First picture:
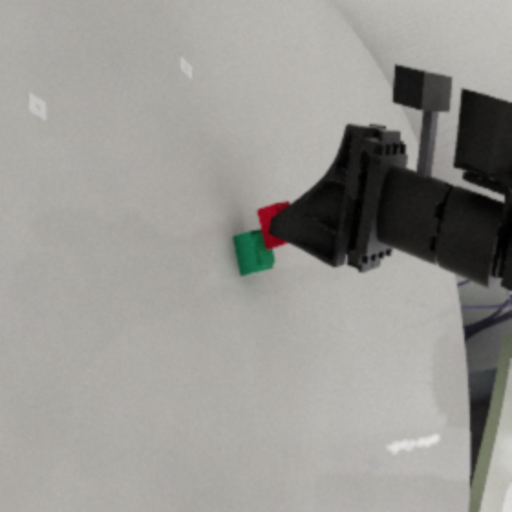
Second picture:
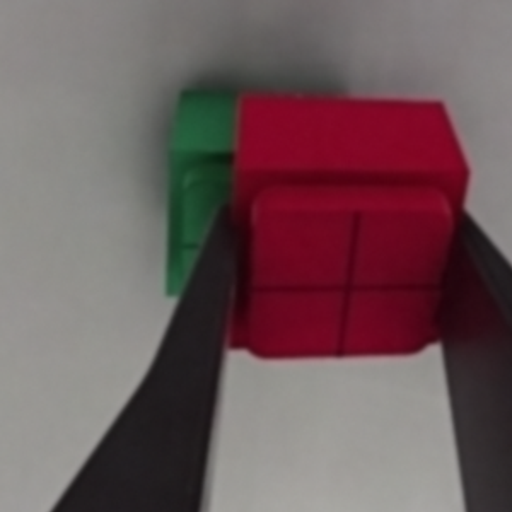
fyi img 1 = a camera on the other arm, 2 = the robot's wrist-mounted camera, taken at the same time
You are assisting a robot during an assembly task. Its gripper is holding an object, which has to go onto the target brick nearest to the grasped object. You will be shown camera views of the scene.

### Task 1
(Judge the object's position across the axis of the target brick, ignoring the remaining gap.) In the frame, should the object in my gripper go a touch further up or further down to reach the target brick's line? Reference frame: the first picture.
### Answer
down
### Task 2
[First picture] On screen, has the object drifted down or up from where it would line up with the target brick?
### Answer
Up
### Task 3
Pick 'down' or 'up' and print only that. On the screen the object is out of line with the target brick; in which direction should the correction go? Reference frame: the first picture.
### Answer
down
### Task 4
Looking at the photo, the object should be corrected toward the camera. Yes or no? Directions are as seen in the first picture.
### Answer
Yes
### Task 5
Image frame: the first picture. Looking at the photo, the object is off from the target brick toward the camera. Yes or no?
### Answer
No
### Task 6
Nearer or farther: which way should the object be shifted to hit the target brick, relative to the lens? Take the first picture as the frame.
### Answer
Nearer
